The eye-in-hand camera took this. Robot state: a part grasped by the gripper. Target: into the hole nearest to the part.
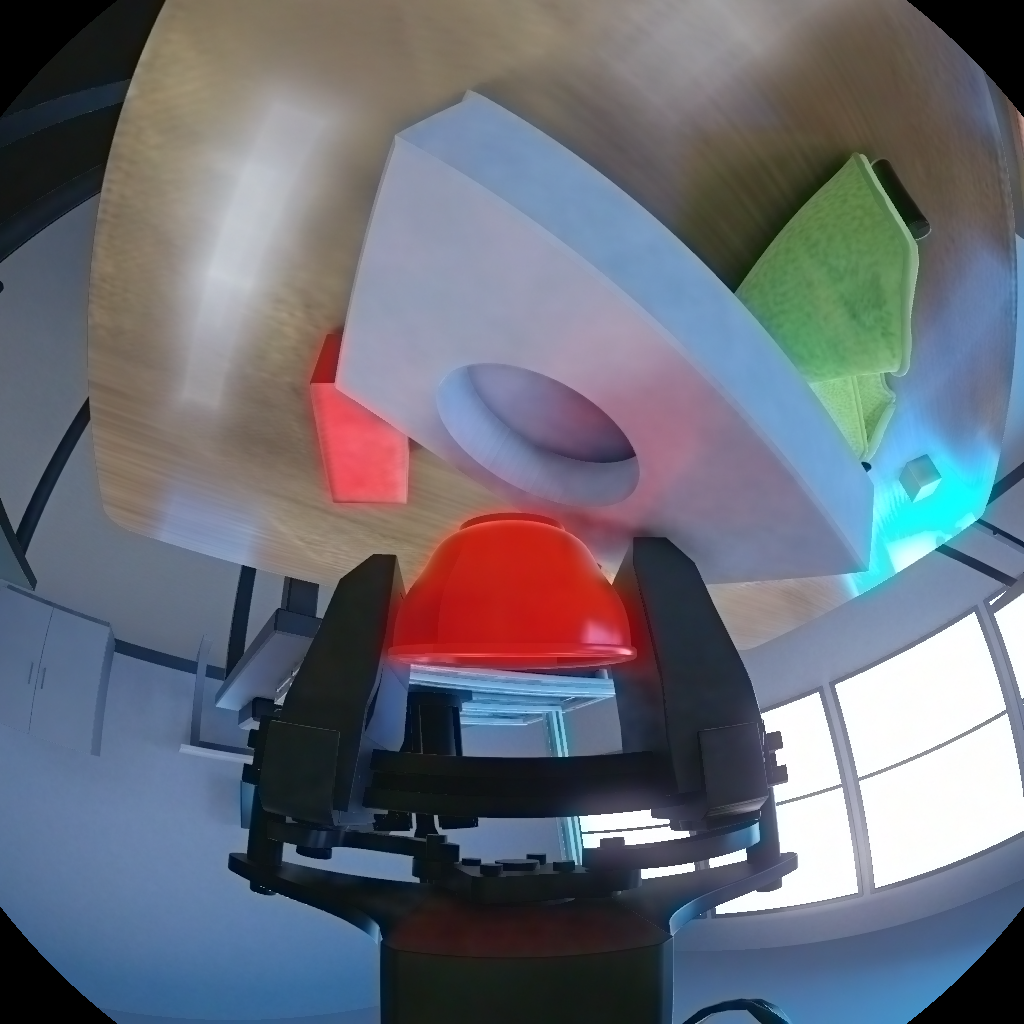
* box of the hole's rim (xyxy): [436, 363, 639, 507]
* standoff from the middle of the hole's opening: 10 mm
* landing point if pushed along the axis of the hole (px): (531, 494)
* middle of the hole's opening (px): (532, 445)
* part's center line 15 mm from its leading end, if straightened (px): (479, 596)
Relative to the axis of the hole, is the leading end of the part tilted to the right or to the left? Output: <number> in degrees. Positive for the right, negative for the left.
-25
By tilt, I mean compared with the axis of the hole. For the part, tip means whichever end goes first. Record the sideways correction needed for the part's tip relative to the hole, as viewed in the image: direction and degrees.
Right, 25°
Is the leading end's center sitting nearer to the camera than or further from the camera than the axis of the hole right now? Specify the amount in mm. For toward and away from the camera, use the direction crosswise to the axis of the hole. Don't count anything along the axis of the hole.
19 mm further
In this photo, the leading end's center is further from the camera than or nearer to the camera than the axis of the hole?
further
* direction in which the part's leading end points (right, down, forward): [0.00, -0.92, 0.38]
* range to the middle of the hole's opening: 7.8 cm
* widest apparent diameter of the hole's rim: 222 px
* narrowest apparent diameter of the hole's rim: 113 px
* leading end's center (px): (511, 532)
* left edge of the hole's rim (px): (436, 397)
